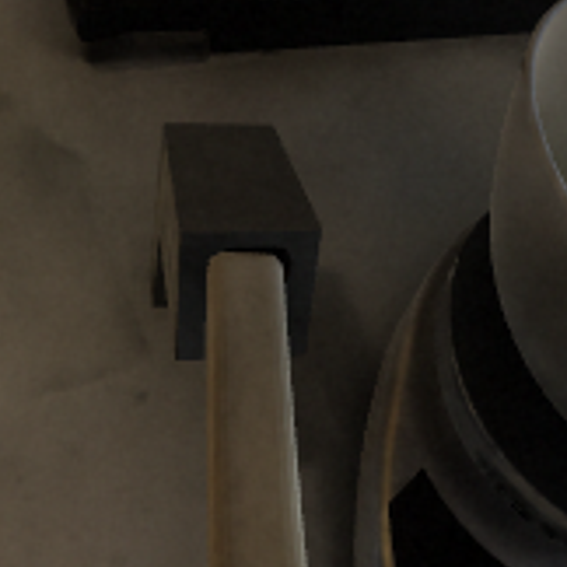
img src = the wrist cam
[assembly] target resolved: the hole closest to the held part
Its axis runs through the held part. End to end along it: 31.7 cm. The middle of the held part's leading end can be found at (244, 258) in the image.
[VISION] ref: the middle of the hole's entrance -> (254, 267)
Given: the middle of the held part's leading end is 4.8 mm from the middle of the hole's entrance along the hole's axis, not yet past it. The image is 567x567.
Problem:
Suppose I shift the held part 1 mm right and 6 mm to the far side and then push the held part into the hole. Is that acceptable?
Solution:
No. Tilt the held part's tail end 11° right and 16° to the near side, pivoting on its leading end. Then make that move, and guide it straight in.
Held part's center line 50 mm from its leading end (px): (253, 489)
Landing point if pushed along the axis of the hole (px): (240, 246)
